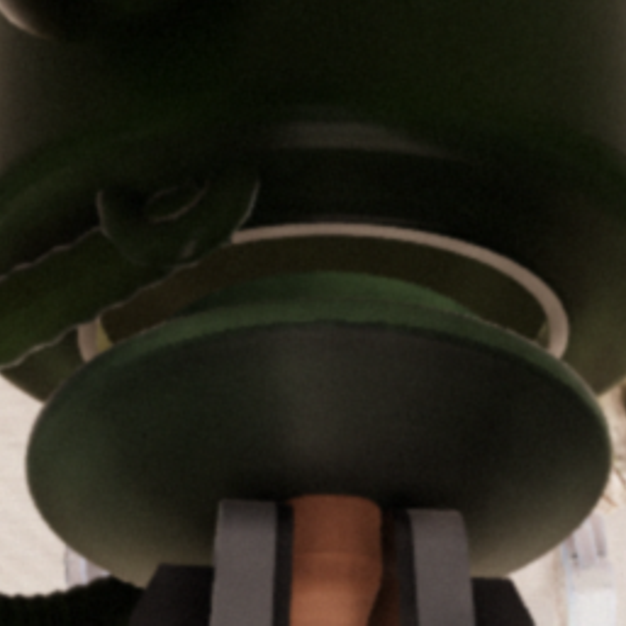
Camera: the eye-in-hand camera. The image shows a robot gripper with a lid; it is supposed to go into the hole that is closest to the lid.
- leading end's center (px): (322, 386)
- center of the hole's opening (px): (325, 352)
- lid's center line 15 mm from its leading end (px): (323, 508)
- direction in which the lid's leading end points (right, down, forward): [-0.05, -0.74, 0.67]
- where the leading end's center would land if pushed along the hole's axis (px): (321, 341)
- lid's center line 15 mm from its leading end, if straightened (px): (322, 517)
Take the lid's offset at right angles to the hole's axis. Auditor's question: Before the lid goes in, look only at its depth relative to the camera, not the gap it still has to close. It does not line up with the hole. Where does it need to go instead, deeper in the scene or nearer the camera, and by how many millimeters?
Deeper in the scene, 3 mm
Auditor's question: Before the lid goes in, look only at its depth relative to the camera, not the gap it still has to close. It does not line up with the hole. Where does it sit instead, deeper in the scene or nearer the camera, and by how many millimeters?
Nearer the camera, 3 mm
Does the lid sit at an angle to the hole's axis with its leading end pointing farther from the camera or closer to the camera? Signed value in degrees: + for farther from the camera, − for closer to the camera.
9
